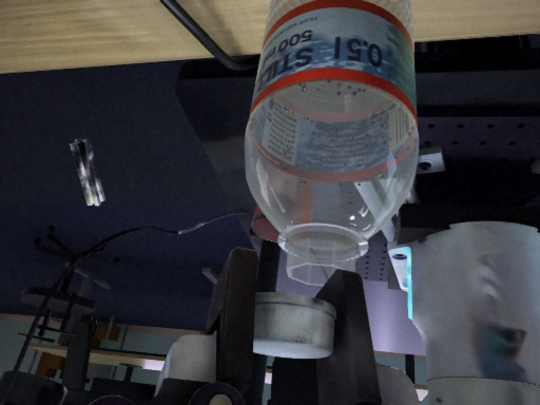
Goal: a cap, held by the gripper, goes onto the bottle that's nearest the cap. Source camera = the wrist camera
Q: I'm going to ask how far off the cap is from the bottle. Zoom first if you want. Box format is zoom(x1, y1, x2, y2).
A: zoom(150, 165, 390, 405)
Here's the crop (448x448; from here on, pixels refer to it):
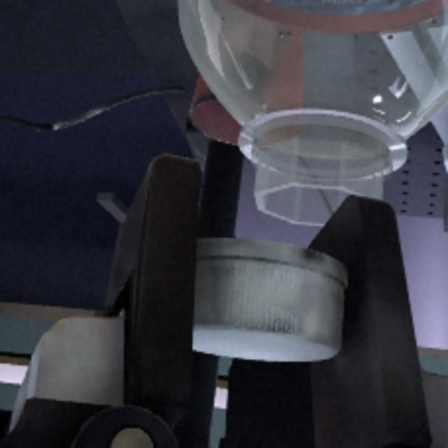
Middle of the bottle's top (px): (317, 207)
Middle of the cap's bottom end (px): (254, 264)
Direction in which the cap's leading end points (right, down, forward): [0.10, -0.88, 0.47]
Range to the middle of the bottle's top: 14.2 cm
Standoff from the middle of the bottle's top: 14.4 mm
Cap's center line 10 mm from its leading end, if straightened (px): (247, 330)
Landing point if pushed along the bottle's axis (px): (263, 177)

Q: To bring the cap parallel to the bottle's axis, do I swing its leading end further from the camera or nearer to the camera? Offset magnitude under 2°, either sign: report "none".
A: none

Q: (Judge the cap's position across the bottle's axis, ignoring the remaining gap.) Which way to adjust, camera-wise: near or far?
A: Far.

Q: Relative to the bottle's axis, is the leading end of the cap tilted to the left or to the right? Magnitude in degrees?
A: Left, 1.3°

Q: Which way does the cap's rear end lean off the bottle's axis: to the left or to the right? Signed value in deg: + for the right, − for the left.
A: +1.3
